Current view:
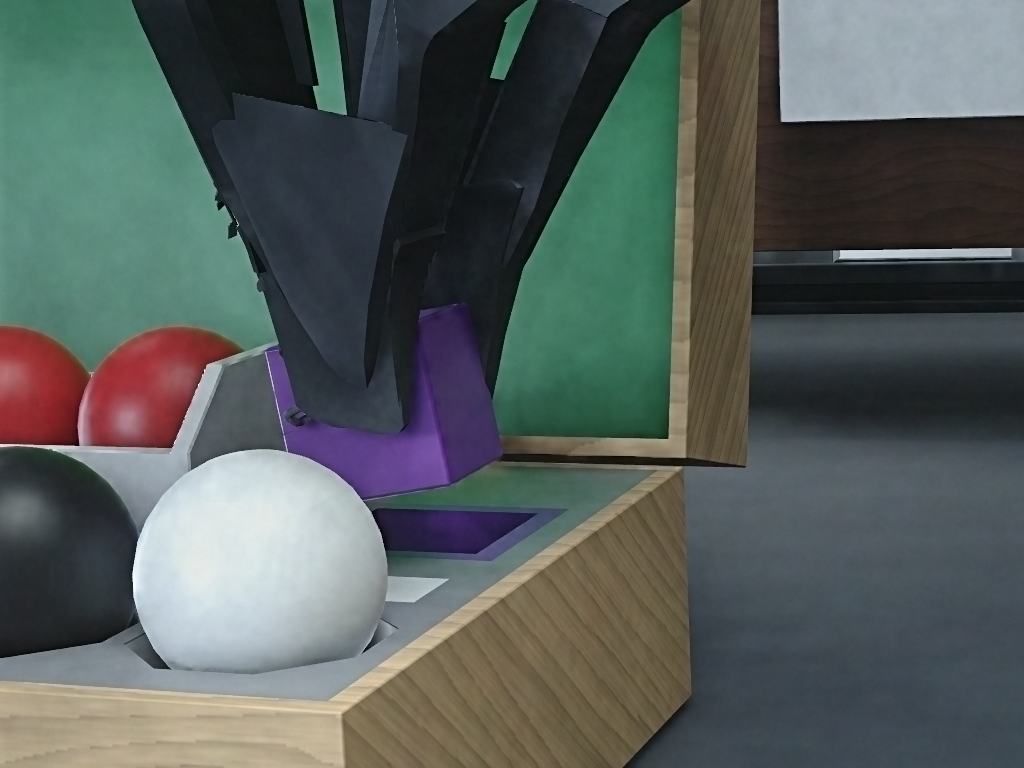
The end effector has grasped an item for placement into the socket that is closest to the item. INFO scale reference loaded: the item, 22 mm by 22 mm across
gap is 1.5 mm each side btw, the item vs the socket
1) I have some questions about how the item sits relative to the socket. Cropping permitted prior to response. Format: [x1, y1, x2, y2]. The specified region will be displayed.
[110, 280, 550, 720]
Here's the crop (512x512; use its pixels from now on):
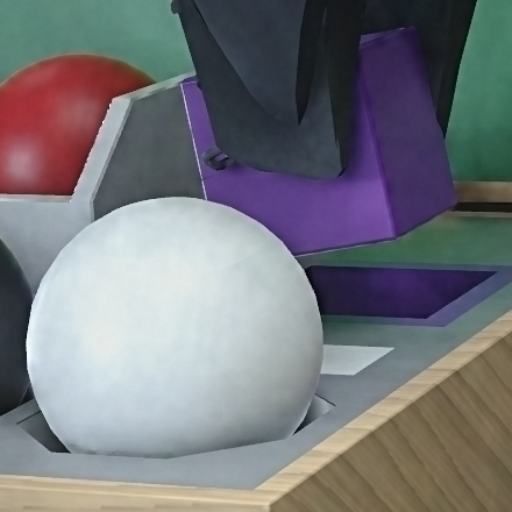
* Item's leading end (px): (342, 237)
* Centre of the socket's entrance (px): (366, 291)
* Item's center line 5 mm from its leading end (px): (333, 195)
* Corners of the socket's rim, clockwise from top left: (226, 310), (315, 264), (500, 271), (423, 319)
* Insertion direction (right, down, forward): [0.05, 0.99, 0.16]
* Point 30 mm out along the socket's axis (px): (353, 44)
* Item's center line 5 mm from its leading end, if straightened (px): (339, 194)
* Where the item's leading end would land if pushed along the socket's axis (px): (346, 315)
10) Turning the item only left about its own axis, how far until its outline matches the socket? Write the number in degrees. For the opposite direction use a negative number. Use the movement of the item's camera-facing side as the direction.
3
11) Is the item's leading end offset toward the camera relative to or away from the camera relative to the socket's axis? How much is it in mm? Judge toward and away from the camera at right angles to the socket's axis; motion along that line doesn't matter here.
Toward, 12 mm
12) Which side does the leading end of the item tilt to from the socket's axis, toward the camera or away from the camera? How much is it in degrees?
Toward, 5°
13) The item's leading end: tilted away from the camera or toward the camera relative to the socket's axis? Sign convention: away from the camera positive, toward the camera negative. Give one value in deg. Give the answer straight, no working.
-5
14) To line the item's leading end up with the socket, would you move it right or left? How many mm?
Right, 3 mm
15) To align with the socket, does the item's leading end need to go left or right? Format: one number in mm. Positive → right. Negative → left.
3
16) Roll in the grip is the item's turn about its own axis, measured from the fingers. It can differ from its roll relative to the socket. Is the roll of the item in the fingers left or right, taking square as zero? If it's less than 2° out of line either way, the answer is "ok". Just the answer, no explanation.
Right
